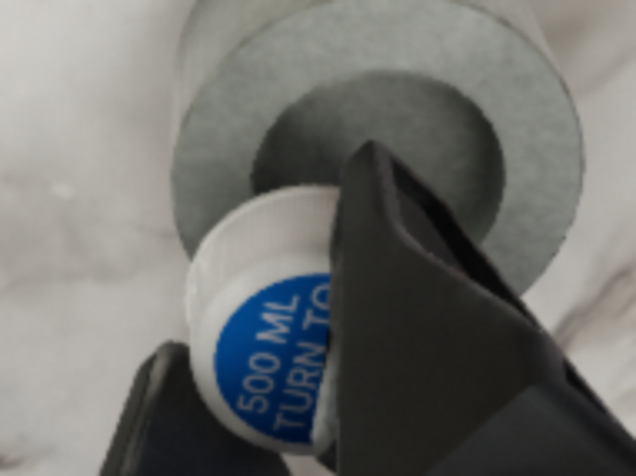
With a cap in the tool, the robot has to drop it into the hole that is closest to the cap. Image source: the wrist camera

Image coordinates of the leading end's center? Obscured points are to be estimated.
(309, 293)
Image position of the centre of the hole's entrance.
(377, 188)
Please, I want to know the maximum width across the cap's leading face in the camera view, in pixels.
250 px
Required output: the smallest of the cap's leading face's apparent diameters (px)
209 px
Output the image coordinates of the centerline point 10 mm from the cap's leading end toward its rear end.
(315, 338)
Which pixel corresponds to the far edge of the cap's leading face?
(327, 392)
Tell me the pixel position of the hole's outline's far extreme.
(392, 294)
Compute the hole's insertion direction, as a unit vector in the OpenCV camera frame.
[-0.01, -0.57, 0.82]
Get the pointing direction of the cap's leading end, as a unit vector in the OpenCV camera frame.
[-0.01, -0.58, 0.81]
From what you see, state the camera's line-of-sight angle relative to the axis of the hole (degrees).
29°
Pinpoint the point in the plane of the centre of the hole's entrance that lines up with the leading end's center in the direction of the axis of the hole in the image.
(305, 256)
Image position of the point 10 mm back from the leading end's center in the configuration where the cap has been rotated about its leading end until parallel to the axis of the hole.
(315, 337)
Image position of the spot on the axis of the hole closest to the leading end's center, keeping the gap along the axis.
(384, 224)
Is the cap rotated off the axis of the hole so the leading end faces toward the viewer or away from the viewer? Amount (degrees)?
Toward, 1°
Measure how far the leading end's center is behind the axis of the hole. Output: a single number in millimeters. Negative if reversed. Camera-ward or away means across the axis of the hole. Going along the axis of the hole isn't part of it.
8
